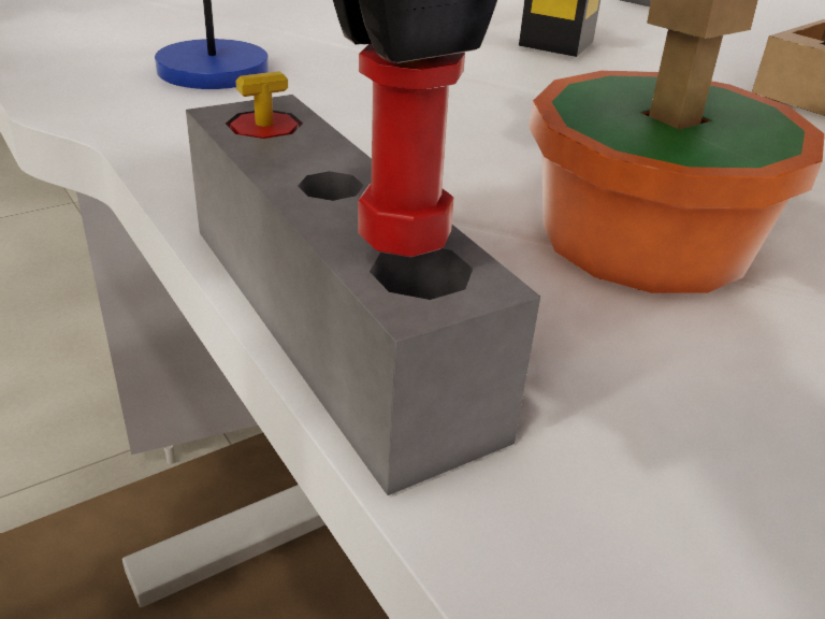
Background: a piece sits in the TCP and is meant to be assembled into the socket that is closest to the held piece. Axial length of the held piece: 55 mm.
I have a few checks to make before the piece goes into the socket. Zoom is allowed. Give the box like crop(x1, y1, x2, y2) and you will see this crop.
crop(230, 0, 640, 410)
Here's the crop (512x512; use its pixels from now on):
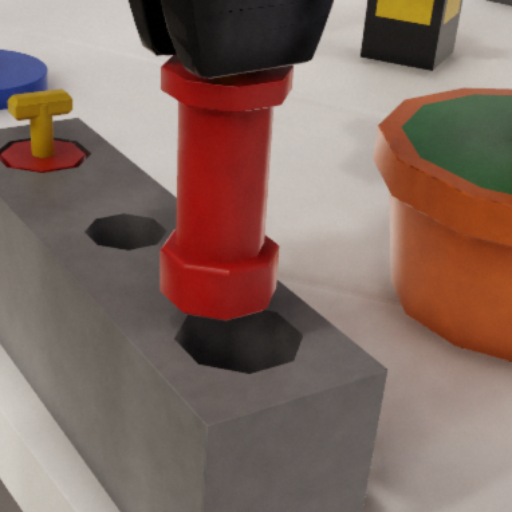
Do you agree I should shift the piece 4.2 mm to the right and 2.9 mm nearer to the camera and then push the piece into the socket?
Yes. It's already straight, so go ahead.
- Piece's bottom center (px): (218, 294)
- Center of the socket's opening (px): (239, 337)
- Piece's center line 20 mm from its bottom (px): (222, 187)
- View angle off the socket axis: 58.0°
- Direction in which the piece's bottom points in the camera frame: [-0.04, 0.82, 0.57]
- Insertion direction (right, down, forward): [-0.05, 0.82, 0.57]
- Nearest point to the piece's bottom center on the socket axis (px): (241, 303)
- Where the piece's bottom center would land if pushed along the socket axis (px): (216, 326)
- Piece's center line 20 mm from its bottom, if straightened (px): (224, 187)
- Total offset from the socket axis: 5.1 mm
